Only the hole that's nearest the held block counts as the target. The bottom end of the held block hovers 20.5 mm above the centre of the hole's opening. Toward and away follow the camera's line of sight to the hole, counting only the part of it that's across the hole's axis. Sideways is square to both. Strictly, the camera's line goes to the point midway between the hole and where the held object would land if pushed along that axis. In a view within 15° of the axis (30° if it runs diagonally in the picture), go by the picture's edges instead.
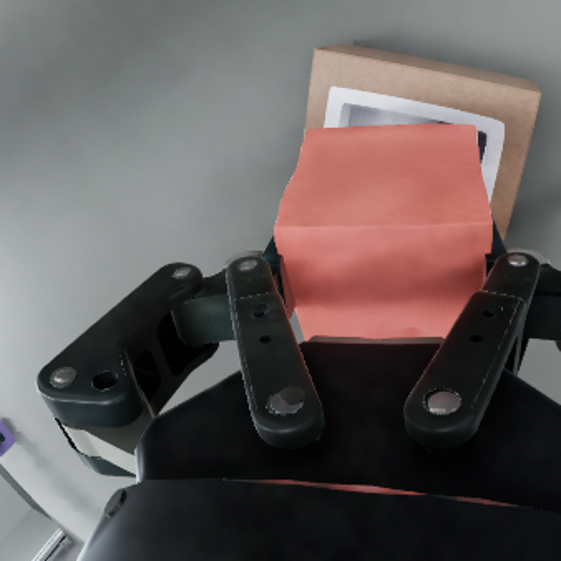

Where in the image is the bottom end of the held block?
(395, 191)
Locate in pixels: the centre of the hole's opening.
(403, 182)
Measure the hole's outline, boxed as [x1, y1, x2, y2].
[326, 100, 491, 257]
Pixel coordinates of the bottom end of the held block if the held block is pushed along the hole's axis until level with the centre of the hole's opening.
(404, 174)
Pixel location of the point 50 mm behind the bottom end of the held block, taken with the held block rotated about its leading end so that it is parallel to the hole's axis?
(361, 251)
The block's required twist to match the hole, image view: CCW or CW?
CW
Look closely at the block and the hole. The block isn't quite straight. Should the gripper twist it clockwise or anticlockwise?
clockwise
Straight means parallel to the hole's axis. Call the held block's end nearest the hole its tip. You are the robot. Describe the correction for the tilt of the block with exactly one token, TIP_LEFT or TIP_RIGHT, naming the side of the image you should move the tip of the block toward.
TIP_RIGHT
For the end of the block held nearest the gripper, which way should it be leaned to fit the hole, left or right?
left
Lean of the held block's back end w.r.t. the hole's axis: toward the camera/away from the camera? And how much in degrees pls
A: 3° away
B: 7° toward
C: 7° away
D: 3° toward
C
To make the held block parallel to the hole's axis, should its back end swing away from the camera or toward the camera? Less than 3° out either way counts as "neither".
Toward
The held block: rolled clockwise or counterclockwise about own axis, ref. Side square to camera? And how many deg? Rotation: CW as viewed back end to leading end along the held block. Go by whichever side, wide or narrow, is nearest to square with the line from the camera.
Counterclockwise, 4°
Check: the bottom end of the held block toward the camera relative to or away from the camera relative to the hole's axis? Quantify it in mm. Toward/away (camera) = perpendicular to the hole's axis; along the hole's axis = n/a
Toward, 3.6 mm
